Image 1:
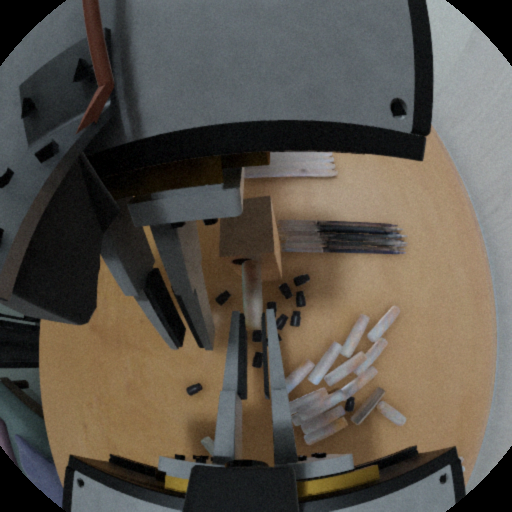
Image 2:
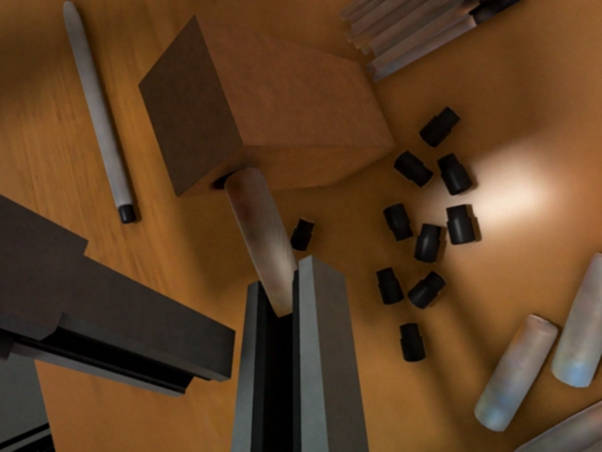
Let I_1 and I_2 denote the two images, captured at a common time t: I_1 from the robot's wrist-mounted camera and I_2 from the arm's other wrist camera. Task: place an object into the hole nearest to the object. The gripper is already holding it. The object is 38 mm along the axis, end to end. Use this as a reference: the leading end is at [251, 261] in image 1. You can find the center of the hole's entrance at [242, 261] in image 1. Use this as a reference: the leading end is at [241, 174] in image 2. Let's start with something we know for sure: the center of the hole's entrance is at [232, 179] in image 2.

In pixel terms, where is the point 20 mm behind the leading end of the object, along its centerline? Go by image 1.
[252, 297]

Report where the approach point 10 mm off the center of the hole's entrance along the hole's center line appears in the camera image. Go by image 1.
[242, 278]

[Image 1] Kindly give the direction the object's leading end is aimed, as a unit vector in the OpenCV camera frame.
[-0.04, -0.96, 0.29]

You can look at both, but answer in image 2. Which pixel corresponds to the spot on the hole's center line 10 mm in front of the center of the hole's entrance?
[245, 213]

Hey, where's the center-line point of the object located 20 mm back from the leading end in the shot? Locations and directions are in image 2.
[268, 244]

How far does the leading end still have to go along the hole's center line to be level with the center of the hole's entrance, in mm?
1.0 mm

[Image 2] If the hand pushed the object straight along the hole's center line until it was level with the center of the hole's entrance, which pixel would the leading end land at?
[240, 171]

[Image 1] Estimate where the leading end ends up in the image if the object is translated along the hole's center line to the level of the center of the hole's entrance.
[251, 260]

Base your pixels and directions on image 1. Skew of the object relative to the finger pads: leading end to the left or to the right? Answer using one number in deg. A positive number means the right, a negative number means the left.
0.9

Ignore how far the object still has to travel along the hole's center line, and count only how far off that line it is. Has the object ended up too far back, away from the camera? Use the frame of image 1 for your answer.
No

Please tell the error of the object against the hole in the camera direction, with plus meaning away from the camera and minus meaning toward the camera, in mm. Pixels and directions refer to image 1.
-2.8 mm

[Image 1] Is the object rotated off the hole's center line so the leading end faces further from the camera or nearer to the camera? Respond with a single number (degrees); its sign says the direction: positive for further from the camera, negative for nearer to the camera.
-1.2

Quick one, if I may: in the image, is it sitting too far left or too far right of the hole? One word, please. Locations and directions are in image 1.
right
